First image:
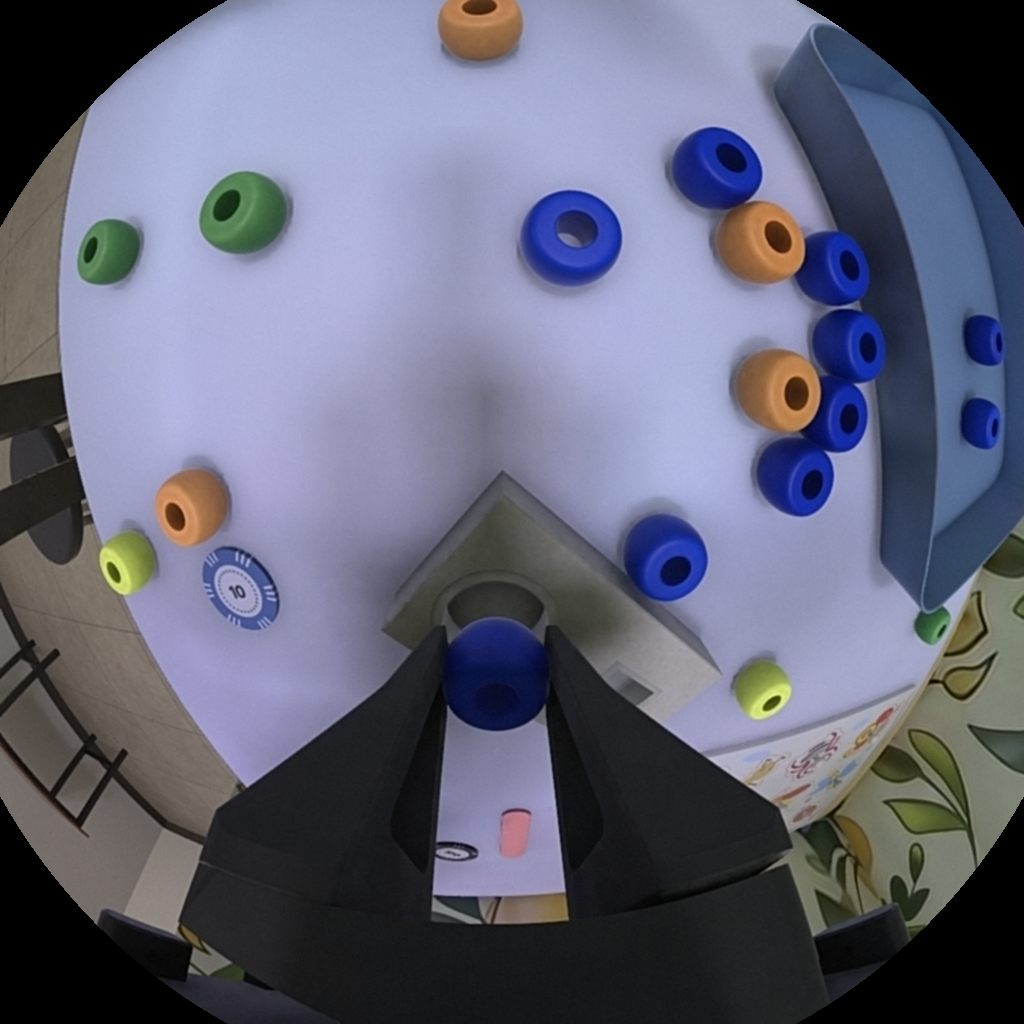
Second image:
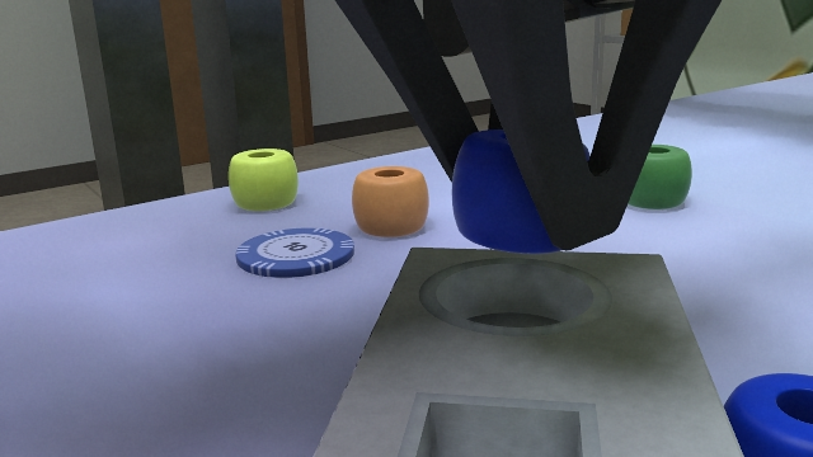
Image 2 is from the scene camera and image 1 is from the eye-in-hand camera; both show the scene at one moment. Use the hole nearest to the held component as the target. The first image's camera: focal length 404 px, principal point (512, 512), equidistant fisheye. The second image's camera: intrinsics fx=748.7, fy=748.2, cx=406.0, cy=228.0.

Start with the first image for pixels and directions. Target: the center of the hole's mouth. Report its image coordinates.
(495, 626)
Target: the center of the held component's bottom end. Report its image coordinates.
(496, 651)
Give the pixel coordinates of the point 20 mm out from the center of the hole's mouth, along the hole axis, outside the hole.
(495, 670)
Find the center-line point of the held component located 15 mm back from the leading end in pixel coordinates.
(496, 684)
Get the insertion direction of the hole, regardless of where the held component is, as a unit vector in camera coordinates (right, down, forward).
[-0.03, -0.36, 0.93]
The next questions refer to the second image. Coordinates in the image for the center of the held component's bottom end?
(516, 238)
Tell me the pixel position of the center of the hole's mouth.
(513, 292)
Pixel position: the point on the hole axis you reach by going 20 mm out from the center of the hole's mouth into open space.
(515, 203)
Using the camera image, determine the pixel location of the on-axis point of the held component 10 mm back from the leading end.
(521, 191)
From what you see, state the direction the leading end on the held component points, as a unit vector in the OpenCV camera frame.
[-0.06, 0.96, 0.28]
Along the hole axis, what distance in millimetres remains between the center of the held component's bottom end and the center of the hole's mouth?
12.4 mm
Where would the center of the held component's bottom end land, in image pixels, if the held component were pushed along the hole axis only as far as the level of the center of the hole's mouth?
(515, 292)
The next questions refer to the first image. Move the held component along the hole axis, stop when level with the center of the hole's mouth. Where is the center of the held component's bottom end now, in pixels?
(496, 625)
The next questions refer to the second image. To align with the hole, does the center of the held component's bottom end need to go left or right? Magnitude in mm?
0.3 mm left
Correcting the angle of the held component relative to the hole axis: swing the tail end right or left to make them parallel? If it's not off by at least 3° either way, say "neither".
left
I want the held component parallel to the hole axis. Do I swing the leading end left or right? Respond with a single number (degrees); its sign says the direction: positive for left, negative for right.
-5
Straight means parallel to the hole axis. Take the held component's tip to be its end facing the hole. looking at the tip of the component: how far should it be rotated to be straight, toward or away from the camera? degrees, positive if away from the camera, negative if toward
+3°
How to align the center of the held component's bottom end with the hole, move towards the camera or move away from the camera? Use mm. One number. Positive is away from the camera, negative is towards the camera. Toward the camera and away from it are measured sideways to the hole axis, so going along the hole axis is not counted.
+0.1
